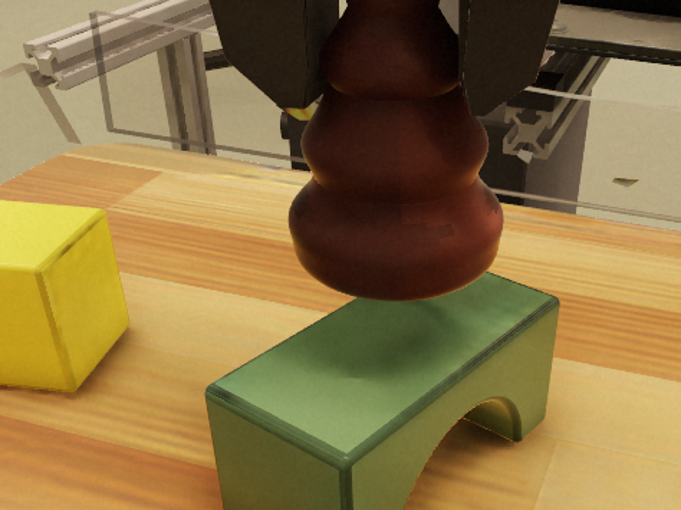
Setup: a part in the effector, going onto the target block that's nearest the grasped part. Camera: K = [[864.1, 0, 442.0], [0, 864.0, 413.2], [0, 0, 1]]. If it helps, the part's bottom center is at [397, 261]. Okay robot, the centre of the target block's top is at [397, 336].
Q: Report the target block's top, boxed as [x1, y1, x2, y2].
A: [198, 248, 564, 464]

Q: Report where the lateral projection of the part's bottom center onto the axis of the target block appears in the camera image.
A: [397, 268]

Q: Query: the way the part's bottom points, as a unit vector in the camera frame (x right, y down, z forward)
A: [-0.02, 0.79, 0.61]

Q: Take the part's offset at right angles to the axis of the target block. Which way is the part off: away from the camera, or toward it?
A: away

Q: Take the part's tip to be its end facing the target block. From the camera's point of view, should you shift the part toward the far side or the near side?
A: The near side

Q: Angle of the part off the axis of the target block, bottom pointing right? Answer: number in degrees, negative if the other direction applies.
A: 1

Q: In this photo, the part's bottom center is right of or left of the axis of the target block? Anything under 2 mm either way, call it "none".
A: none

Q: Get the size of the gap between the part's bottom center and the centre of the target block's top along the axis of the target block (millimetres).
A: 13 mm

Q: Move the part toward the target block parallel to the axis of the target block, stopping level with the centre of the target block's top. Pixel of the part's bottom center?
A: [397, 329]

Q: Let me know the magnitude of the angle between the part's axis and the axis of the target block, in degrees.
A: 1 degree
